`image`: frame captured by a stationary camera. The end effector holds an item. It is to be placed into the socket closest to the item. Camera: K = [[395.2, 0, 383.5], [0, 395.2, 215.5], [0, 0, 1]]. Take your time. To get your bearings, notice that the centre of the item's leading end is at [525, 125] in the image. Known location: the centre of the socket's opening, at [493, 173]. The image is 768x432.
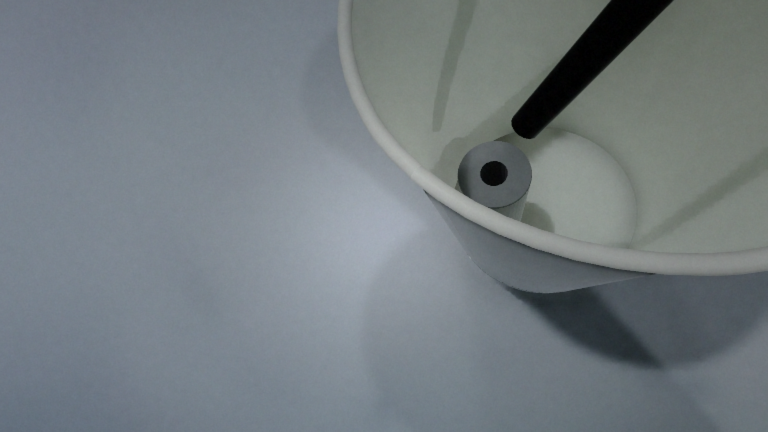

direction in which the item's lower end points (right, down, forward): [-0.21, 0.38, 0.90]
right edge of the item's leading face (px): [539, 130]
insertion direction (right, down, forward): [0.25, 0.27, 0.93]
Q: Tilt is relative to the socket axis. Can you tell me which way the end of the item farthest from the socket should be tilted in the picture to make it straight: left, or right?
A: Left
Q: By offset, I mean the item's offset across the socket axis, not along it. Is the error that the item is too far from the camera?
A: No
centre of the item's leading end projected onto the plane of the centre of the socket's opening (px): [514, 188]
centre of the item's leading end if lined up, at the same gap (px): [495, 106]
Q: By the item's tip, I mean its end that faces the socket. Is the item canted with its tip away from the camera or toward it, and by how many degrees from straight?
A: Tip toward the camera, 11°
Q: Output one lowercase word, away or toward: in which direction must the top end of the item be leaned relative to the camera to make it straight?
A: toward
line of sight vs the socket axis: 22°
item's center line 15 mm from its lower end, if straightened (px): [535, 65]
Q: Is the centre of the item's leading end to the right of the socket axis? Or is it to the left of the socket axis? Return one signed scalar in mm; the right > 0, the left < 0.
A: 5
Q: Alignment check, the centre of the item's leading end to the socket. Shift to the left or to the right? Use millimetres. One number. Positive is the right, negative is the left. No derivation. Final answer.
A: -5
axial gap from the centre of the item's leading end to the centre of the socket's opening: 29 mm
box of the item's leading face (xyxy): [511, 113, 539, 138]
